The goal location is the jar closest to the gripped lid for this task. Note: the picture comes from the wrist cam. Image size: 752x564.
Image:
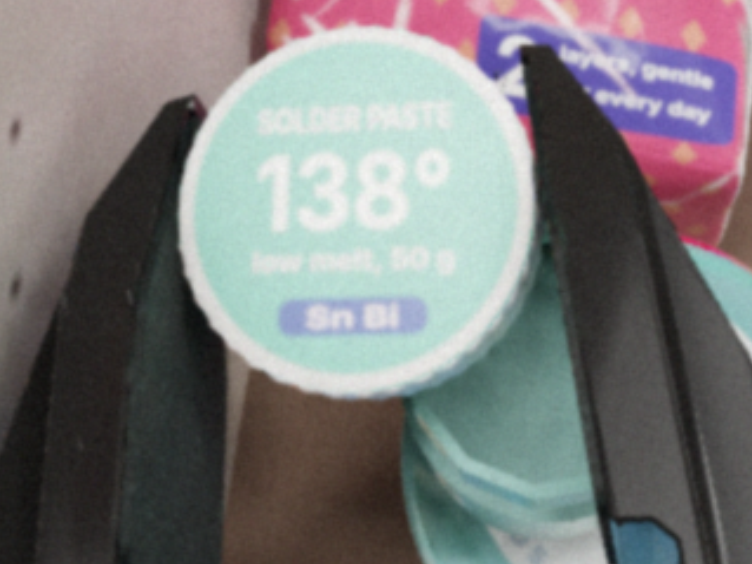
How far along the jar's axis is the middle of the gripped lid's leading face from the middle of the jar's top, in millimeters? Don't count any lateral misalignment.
Can't tell exactly when looking along the axis: about 0 to 14 mm. A look from the side would help.

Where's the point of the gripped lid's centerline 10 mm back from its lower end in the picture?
[357, 203]

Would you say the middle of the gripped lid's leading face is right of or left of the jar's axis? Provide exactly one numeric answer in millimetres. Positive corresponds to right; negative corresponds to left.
-17

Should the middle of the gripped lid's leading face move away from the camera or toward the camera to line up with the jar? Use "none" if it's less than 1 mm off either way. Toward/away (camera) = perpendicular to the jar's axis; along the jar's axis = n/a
Toward

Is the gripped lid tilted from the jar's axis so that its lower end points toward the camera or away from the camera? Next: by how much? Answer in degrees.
Away, 10°

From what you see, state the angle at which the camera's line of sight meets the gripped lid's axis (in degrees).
13°

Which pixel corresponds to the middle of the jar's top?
[543, 344]

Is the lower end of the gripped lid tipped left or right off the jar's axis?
Right

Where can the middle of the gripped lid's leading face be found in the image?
[374, 218]

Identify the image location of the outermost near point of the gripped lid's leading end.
[399, 398]

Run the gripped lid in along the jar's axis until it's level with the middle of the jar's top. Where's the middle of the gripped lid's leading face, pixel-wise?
[384, 252]

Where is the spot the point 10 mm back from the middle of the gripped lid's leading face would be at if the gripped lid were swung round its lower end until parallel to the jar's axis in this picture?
[364, 185]
